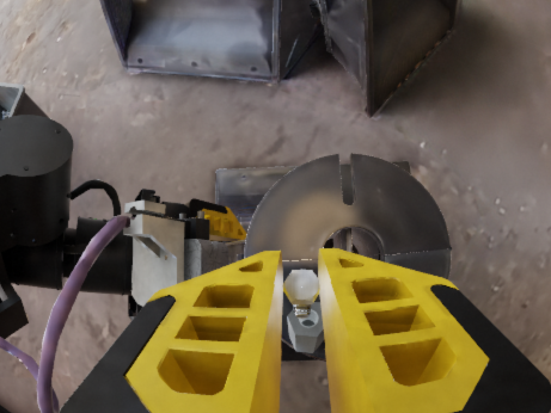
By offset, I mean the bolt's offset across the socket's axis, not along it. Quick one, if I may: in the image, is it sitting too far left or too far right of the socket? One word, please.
left

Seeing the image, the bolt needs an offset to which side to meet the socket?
The right

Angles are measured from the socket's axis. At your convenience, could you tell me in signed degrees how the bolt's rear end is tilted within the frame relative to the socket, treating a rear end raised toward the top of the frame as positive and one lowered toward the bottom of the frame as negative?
+3°

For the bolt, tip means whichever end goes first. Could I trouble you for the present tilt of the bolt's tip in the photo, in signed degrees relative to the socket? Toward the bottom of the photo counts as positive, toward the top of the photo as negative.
+3°

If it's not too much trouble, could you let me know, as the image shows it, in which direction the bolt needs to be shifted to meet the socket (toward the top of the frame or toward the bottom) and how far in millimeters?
Toward the top of the frame, 2.2 mm

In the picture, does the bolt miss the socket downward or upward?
It misses downward in the picture.

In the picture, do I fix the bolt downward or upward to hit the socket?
Fix it upward in the picture.
